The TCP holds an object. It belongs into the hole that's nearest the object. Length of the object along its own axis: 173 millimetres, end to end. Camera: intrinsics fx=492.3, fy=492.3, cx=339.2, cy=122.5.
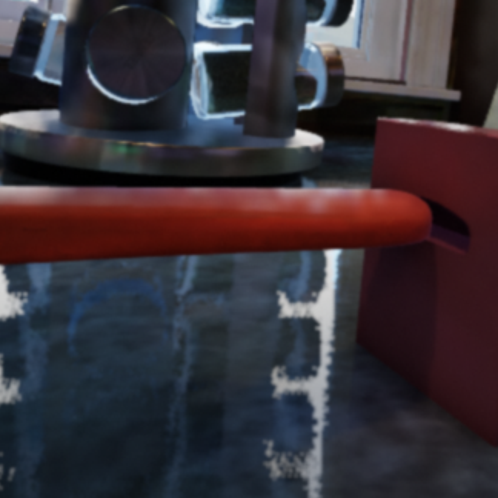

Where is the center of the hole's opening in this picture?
(423, 218)
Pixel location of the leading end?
(410, 210)
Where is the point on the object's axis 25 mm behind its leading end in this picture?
(310, 213)
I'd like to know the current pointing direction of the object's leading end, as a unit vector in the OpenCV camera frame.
[0.76, 0.09, 0.65]
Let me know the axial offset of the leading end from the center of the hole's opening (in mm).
1.2
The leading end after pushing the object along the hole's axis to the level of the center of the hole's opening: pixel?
(414, 209)
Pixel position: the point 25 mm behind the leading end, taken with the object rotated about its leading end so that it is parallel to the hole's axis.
(303, 219)
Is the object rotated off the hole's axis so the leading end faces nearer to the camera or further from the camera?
further
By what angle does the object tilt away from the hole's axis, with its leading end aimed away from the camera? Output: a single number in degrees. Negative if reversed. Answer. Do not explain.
5
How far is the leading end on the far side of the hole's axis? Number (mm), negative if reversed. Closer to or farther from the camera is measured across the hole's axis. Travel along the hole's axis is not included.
2.2
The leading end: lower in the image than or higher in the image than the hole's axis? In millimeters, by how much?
1.8 mm higher
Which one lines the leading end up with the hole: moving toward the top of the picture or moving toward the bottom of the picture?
down
